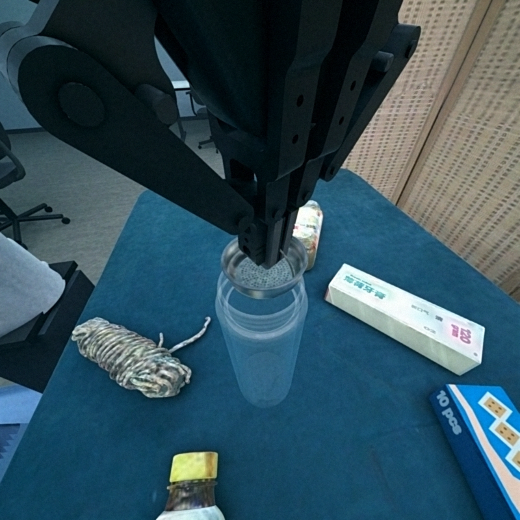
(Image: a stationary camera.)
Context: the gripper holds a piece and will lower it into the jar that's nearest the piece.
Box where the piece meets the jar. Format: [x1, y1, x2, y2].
[180, 200, 370, 390]
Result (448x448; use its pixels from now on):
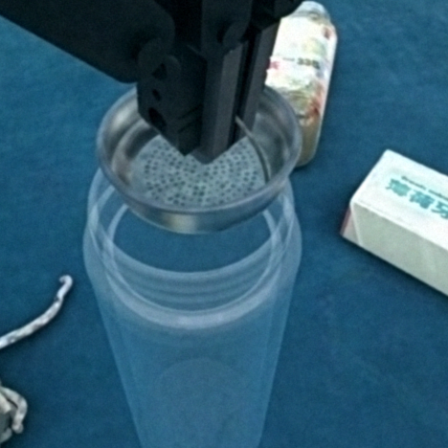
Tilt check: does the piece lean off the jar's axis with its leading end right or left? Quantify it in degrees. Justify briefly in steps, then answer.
Leading end at (200, 170)
10 mm back along its center line: (198, 144)
If it were straight, that would be at (199, 144)
The difference has a component of 1.4 px left
At about 3.87 px/mm, that's 1.4 / 3.87 = 0.4 mm
Its top leans asin(0.4 / 10) = 2° that way, so its leading end points right
Answer: Right, 2°
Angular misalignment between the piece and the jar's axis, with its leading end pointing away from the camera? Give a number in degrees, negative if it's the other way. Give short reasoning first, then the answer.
Leading end at (200, 170)
10 mm back along its center line: (198, 144)
If it were straight, that would be at (199, 144)
The difference has a component of 0.4 px towards the camera
At about 2.7 px/mm, that's 0.4 / 2.7 = 0.1 mm
Its top leans asin(0.1 / 10) = 1° that way, so its leading end points away from the camera
Answer: 1
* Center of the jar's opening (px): (190, 189)
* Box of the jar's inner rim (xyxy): [97, 127, 284, 270]
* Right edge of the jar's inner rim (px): (284, 186)
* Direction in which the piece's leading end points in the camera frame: [0.07, 0.71, 0.70]
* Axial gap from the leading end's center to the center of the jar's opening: 8.2 mm
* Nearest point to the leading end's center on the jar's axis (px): (189, 169)
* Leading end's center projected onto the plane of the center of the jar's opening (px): (200, 190)
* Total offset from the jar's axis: 3.1 mm
